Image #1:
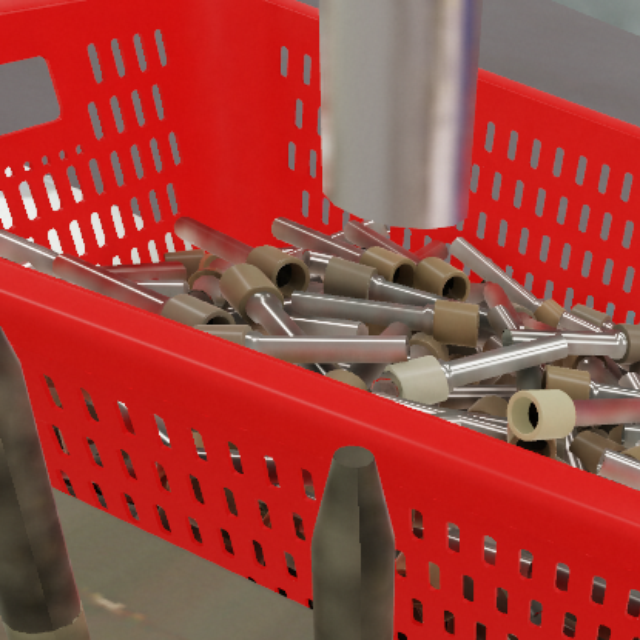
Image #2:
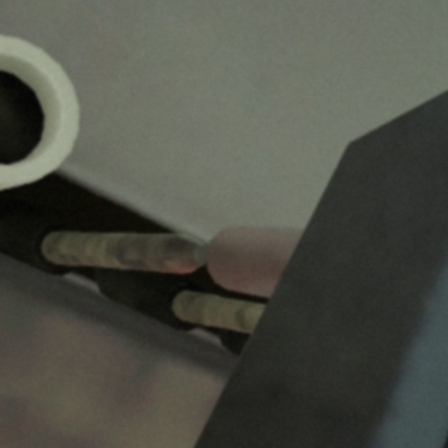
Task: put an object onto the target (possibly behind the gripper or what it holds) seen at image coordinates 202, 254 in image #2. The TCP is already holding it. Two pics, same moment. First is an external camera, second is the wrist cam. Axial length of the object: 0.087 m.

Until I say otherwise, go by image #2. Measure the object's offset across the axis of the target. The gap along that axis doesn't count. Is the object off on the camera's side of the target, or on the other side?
the camera's side
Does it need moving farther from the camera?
Yes.
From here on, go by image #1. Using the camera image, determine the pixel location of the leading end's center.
(397, 199)
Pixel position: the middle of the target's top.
(353, 456)
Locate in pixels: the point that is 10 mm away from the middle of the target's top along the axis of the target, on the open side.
(353, 375)
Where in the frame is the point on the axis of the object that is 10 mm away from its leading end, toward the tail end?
(400, 80)
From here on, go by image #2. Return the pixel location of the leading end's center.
(237, 258)
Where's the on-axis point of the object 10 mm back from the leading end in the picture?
(259, 260)
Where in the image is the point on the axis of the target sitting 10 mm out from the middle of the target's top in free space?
(219, 255)
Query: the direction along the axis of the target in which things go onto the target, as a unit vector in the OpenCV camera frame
[-0.51, -0.05, 0.86]
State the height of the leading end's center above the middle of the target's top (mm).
29
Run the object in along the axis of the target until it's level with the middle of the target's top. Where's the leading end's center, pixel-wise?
(185, 255)
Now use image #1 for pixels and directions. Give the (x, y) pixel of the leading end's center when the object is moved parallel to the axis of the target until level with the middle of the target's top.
(391, 461)
